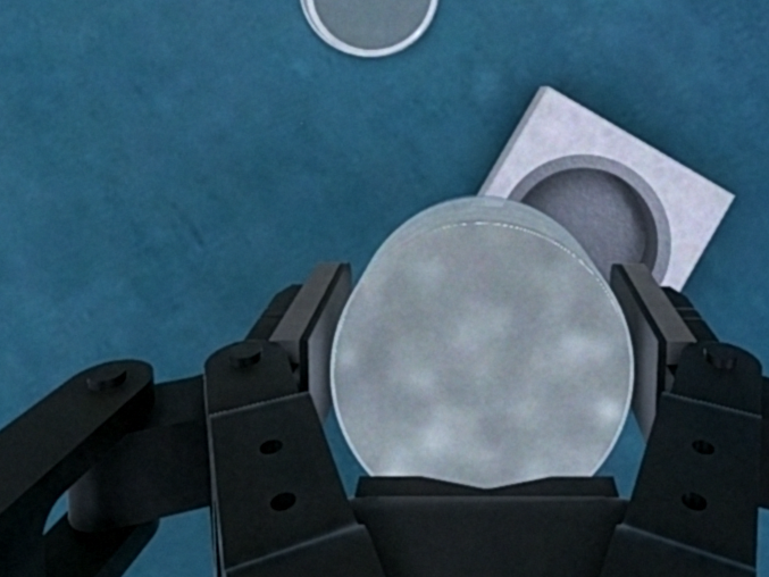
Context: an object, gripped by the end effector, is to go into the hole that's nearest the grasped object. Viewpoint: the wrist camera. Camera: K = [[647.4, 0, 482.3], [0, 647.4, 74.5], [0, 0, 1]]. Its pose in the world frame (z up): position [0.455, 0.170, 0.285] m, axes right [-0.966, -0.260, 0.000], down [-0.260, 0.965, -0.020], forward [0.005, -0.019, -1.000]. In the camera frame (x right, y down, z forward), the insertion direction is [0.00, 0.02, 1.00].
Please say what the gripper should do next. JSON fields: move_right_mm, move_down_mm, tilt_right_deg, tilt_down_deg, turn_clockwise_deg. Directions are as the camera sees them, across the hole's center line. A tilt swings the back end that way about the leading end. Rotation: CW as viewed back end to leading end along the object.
{"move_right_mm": 39.0, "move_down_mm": 6.4, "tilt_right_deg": -1, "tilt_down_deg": 0, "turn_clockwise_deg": 0}
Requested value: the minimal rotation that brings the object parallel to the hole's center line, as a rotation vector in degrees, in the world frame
[0, 1, 0]
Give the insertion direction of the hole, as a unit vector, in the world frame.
[0.00, 0.00, -1.00]
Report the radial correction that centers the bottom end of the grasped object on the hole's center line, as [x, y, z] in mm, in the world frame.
[-39.3, -3.9, 0.0]
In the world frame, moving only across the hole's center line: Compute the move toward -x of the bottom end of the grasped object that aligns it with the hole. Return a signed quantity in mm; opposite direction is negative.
39.3
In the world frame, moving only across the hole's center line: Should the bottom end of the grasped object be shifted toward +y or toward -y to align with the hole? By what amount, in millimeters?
-y, 3.9 mm
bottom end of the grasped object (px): (480, 314)
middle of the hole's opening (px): (583, 242)
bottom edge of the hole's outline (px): (583, 318)
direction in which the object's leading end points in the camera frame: [-0.02, 0.02, 1.00]
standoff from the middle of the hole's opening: 97.4 mm
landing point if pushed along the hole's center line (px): (481, 225)
